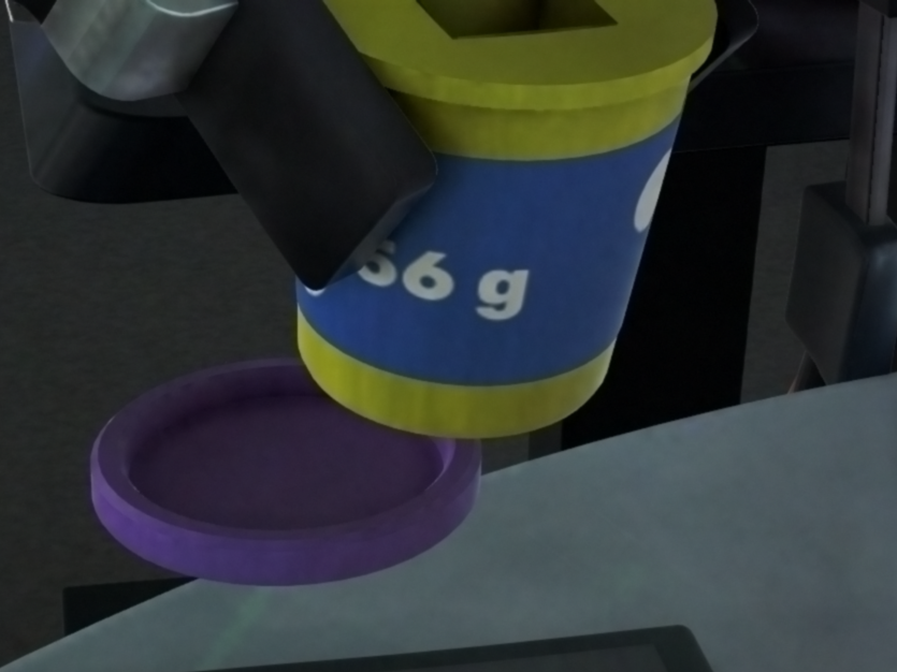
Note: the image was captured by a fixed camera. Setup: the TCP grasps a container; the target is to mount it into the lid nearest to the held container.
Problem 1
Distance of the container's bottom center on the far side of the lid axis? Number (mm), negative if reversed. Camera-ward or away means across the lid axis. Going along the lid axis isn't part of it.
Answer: -12.6
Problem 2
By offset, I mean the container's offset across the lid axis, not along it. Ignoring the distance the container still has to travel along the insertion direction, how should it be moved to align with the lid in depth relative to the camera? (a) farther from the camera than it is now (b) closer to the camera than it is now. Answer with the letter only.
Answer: a
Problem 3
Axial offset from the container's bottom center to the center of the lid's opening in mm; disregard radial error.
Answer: 18.4 mm
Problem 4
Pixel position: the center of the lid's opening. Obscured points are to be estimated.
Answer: (284, 442)
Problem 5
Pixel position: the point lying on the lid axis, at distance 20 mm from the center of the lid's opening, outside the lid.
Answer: (279, 302)
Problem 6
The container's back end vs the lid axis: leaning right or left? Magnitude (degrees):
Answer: Right, 4 degrees
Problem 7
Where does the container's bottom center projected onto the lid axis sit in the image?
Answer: (279, 313)
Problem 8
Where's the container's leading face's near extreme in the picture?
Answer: (458, 442)
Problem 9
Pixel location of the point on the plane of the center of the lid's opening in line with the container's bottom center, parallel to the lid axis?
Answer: (451, 487)
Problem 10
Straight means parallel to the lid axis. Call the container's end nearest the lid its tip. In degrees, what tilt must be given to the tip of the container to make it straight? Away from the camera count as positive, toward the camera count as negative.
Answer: -5°
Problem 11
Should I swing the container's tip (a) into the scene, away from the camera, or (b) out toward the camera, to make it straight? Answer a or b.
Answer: b
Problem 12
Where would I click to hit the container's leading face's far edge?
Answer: (446, 276)
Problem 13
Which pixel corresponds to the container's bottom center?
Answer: (452, 354)
